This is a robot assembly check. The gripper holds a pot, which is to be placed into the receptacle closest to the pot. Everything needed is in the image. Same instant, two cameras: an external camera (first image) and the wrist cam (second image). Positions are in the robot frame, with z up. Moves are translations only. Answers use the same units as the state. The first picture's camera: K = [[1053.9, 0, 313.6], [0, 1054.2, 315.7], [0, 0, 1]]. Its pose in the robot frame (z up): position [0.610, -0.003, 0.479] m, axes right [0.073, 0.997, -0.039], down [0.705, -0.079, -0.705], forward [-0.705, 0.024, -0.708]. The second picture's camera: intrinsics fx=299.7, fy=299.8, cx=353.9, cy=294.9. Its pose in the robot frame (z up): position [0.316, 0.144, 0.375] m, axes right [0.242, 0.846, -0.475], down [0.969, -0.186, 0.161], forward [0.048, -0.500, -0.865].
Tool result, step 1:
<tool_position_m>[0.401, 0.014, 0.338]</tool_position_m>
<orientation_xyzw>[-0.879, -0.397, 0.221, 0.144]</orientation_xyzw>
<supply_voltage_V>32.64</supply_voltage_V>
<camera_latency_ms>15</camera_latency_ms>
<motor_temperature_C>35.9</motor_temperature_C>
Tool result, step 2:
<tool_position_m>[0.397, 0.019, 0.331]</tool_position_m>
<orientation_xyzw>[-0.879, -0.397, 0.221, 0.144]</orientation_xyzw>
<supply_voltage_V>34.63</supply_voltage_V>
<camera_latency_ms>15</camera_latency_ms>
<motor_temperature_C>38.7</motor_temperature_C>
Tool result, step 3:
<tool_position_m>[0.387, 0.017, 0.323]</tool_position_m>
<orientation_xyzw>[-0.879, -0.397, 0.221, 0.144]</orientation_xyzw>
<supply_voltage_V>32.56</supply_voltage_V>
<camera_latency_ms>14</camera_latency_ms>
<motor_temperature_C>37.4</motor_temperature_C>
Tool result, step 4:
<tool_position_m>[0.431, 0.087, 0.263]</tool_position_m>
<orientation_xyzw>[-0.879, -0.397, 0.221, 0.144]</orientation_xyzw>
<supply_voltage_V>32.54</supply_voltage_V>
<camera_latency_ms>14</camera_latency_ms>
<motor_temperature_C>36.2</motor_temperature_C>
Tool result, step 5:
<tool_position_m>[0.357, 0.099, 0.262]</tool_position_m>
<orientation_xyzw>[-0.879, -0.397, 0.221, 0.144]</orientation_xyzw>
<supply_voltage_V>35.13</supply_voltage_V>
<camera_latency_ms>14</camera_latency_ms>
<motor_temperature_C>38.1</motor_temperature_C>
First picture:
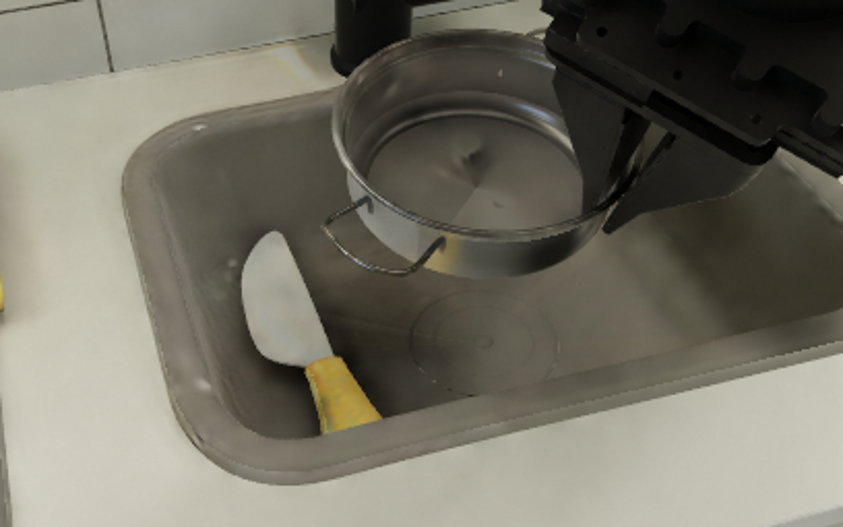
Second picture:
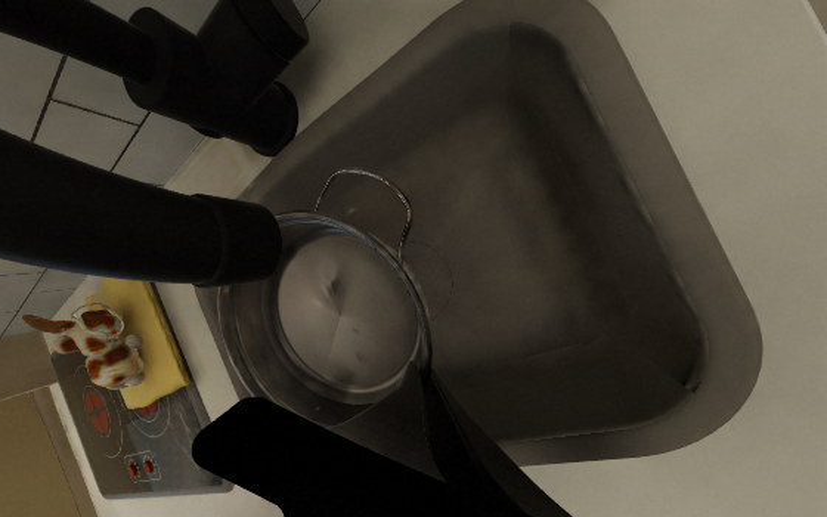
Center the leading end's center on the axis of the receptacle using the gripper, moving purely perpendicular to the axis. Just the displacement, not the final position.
[-0.003, 0.006, 0.000]

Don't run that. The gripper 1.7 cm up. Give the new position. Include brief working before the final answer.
Now at [0.357, 0.099, 0.262]
Move by [0.000, 0.000, 0.017]
x: 0.357 + 0.000 = 0.357
y: 0.099 + 0.000 = 0.099
z: 0.262 + 0.017 = 0.279
Final answer: [0.357, 0.099, 0.279]
